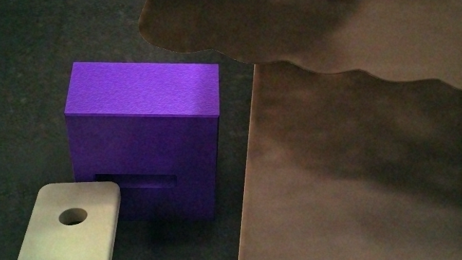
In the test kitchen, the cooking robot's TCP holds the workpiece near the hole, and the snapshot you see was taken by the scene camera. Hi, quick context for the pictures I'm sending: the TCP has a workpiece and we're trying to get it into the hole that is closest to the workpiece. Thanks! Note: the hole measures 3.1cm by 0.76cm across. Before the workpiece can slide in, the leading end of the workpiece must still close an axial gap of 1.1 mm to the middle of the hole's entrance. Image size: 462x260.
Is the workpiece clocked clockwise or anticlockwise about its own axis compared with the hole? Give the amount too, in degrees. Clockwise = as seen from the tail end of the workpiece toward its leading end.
4.5 deg anticlockwise

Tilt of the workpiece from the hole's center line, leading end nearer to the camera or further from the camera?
Further

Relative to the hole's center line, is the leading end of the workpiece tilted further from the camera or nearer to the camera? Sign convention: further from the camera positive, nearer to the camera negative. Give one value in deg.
13.6

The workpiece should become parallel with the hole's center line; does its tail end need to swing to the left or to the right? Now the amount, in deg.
2.2 deg right

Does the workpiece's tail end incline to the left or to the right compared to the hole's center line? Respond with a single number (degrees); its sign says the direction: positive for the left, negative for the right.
2.2

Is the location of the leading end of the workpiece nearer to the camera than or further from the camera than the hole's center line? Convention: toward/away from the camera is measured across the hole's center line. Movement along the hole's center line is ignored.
Further
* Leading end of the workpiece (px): (80, 187)
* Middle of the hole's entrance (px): (135, 181)
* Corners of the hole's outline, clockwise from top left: (92, 174), (176, 174), (177, 188), (94, 187)
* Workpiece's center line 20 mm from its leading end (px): (73, 220)
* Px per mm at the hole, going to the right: 2.7
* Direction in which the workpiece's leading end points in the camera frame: [-0.03, -0.52, 0.85]
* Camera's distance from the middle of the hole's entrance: 29.2 cm
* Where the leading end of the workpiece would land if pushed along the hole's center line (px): (81, 185)
